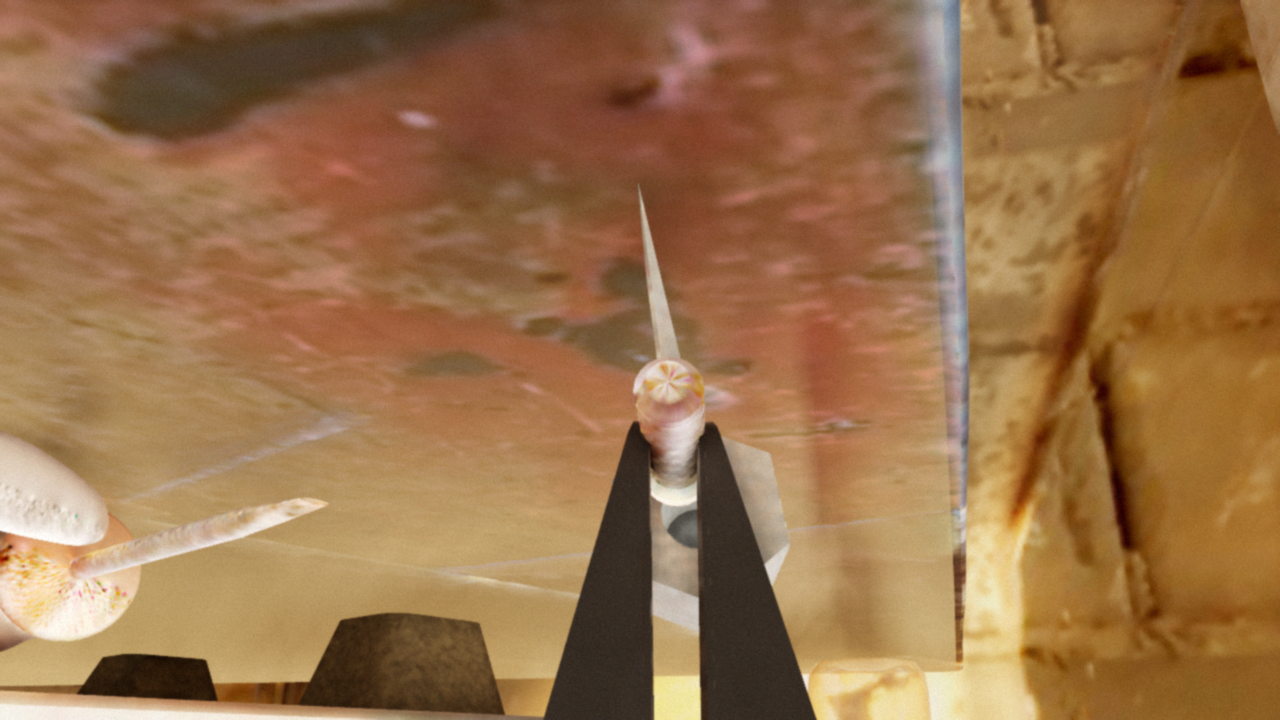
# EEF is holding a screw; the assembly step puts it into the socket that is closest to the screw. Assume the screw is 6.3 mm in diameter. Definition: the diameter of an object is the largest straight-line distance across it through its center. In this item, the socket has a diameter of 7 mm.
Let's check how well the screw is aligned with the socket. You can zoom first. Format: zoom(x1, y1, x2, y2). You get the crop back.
zoom(560, 360, 820, 620)
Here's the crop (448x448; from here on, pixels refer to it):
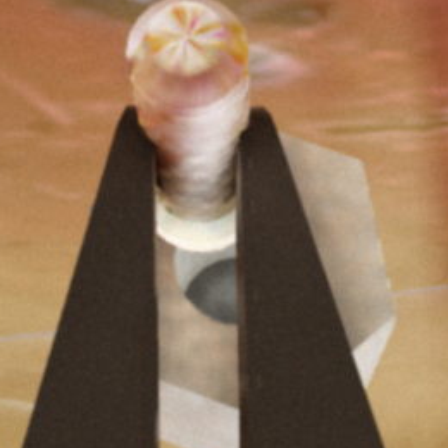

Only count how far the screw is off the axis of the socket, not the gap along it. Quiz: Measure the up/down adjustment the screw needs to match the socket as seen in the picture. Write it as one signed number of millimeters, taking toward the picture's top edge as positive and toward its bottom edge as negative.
-2.8 mm

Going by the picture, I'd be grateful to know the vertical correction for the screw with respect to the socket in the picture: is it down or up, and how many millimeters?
Down, 2.8 mm

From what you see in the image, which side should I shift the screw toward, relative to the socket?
The right

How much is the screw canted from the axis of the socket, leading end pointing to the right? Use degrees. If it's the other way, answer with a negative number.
0.9

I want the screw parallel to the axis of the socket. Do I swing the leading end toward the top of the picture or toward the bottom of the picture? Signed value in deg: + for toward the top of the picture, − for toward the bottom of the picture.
0.7

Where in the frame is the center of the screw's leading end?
[202, 198]

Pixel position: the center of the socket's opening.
[240, 259]

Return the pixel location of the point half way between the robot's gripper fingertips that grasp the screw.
[197, 98]

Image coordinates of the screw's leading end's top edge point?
[201, 141]

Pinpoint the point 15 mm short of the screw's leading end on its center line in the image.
[193, 106]

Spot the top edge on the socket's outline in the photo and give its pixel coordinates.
[238, 195]

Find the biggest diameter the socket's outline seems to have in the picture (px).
133

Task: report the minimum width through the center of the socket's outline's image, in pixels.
129

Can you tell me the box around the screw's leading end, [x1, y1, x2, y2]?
[142, 141, 262, 257]

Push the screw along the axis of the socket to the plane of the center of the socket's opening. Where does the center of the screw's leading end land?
[202, 209]
